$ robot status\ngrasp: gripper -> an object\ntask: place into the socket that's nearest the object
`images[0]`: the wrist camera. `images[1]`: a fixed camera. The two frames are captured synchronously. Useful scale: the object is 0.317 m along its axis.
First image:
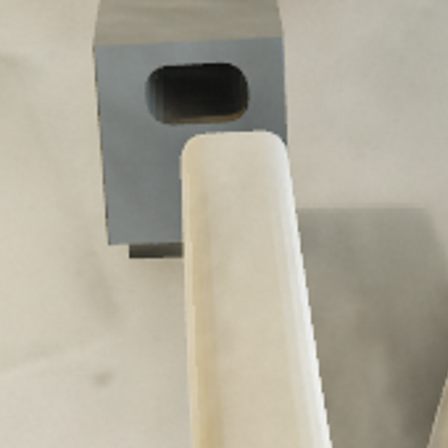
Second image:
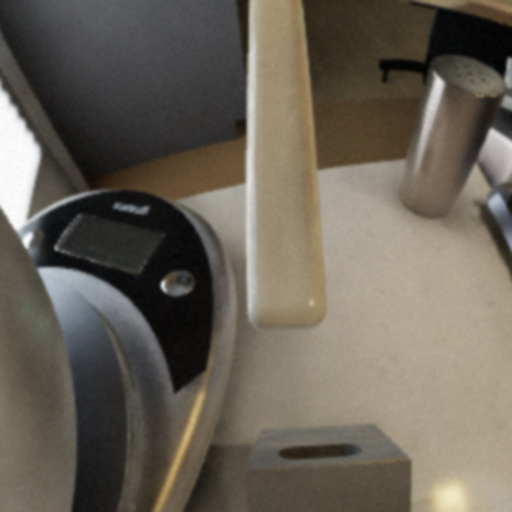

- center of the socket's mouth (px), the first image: x=197, y=94
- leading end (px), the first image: x=232, y=148
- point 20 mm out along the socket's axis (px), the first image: x=198, y=140
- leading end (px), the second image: x=288, y=329
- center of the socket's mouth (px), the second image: x=320, y=451
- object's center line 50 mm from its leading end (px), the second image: x=279, y=121
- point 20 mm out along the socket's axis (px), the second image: x=315, y=348
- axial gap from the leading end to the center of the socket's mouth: 24 mm
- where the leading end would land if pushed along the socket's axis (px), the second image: x=295, y=452
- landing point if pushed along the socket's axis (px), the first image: x=228, y=92

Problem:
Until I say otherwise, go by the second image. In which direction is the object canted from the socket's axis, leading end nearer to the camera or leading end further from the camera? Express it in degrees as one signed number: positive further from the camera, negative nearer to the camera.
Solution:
-9

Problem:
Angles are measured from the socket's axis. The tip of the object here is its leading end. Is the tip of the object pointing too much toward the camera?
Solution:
Yes

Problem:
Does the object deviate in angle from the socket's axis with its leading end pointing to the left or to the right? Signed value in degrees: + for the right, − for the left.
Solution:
1

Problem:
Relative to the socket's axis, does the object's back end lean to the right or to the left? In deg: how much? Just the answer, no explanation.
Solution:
left, 1 degree

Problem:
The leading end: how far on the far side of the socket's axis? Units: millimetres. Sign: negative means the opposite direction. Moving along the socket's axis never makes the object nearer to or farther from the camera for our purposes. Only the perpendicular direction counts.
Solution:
0

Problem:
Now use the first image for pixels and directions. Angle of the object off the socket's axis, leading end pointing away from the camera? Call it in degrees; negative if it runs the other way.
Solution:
-9

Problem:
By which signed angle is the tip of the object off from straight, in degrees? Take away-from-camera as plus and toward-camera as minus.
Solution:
-9°

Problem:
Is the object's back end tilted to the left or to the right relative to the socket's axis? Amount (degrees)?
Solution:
right, 1 degree
